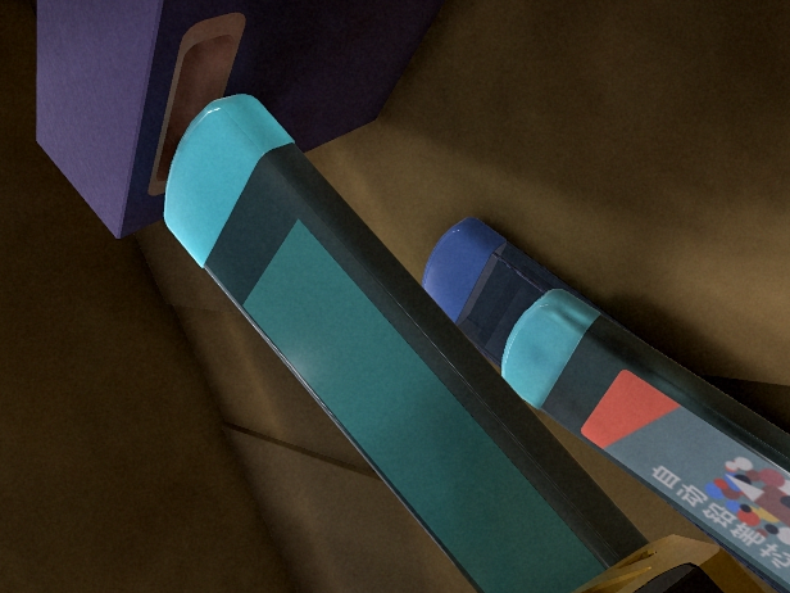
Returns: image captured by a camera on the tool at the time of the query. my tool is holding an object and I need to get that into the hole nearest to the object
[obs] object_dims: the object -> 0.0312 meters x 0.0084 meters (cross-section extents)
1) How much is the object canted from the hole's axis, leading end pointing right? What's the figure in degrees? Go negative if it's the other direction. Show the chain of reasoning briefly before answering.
Leading end at [190, 146]
50 mm back along its center line: [387, 373]
If it were straight, that would be at [386, 374]
The difference has a component of 1.0 px right
At about 6.35 px/mm, that's 1.0 / 6.35 = 0.2 mm
Its back end leans asin(0.2 / 50) = 0° that way
=> 0
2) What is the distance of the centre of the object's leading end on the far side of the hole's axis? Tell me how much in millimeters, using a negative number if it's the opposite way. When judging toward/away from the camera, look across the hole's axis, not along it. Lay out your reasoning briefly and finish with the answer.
Leading end at [190, 146], hole at [192, 115]
Gap along the axis ≈ 2.7 mm
Pushed straight in, it lands at [179, 134]
Its miss has a component of 6.8 px away from the camera
Scale that way ≈ 3.03 px/mm
Offset = 6.8 / 3.03 = 2.2 mm
=> 2.2
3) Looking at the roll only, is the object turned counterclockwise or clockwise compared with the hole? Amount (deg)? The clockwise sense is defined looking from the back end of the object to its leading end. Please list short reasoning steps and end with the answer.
Across its leading end, its midline runs from [170, 152] to [208, 140]
Matched to the hole, that would run from [169, 154] to [209, 138]
So it's rolled about 7° clockwise
=> Clockwise, 7 deg
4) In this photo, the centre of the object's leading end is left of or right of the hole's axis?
Left
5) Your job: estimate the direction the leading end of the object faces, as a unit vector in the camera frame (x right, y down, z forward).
[-0.66, -0.75, 0.12]
